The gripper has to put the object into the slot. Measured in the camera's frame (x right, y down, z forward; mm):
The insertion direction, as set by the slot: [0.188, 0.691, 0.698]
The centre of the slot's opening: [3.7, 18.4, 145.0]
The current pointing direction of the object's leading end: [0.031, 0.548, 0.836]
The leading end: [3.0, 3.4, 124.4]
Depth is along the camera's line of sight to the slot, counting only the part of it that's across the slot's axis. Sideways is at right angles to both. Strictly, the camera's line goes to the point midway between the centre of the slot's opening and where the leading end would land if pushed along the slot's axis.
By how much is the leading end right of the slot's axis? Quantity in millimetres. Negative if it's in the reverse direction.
3.2

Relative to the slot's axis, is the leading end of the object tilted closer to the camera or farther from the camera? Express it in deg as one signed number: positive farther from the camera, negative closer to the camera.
13

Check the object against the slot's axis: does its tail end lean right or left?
Right

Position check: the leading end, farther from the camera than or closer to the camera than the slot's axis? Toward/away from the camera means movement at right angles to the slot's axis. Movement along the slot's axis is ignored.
Closer
